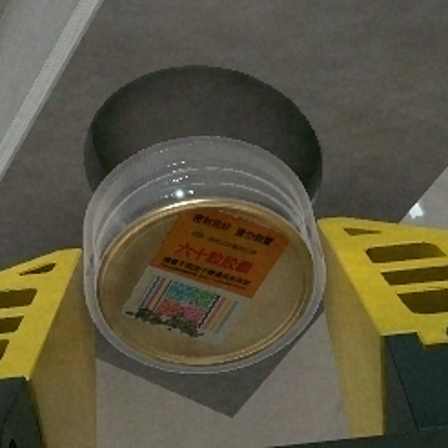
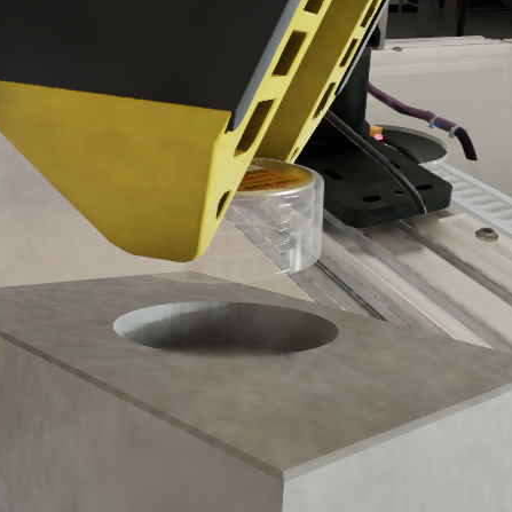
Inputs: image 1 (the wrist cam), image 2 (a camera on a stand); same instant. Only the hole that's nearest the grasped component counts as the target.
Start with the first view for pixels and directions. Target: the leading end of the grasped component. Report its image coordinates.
(198,230)
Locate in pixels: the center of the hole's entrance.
(202,166)
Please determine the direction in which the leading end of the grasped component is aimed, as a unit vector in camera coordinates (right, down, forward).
[-0.06, -0.54, 0.84]
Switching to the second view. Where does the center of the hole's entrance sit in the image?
(228,324)
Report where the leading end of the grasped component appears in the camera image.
(220,248)
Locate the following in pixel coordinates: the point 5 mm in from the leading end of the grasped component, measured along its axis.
(221,223)
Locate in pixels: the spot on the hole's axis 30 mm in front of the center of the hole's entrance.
(240,170)
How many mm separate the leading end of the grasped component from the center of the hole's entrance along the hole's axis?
14.5 mm
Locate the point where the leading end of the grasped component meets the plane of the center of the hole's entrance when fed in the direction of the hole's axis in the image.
(215,324)
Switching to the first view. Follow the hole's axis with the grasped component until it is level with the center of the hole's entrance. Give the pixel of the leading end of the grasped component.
(205,178)
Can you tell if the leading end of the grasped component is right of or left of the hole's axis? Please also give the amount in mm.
Right, 0.9 mm
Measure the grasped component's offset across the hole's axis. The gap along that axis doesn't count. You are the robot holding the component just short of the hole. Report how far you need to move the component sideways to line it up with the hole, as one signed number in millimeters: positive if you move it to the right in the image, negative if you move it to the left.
-0.9 mm
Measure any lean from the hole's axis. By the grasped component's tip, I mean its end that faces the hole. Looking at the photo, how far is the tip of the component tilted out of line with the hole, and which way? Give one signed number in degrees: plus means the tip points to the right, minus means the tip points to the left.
-9°
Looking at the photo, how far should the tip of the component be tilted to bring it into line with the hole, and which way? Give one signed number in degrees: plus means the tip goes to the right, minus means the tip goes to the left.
9°
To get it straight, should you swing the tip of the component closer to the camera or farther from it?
closer
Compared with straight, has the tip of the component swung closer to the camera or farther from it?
farther
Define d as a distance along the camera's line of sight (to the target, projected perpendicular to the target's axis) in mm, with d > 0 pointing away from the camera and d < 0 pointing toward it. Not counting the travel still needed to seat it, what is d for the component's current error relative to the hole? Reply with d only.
2.5
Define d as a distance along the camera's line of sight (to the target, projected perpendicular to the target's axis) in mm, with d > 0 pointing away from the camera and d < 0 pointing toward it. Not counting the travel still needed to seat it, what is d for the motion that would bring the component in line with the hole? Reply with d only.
-2.5
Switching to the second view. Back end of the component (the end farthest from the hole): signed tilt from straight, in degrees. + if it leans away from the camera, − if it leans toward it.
-10°
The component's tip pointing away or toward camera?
away
